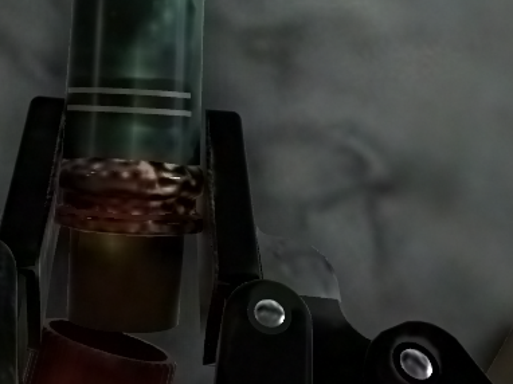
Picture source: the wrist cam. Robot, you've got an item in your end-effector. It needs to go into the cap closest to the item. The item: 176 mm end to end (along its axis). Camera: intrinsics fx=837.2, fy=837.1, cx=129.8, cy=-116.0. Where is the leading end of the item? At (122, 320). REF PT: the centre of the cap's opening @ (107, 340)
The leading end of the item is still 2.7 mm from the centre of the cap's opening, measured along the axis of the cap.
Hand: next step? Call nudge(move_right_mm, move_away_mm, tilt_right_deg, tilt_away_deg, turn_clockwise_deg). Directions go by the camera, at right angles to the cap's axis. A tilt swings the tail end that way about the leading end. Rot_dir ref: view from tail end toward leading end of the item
nudge(-1.6, -4.8, 12, 3, 0)
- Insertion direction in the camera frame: [-0.25, 0.92, -0.31]
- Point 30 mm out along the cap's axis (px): (152, 154)
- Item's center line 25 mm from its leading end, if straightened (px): (158, 170)
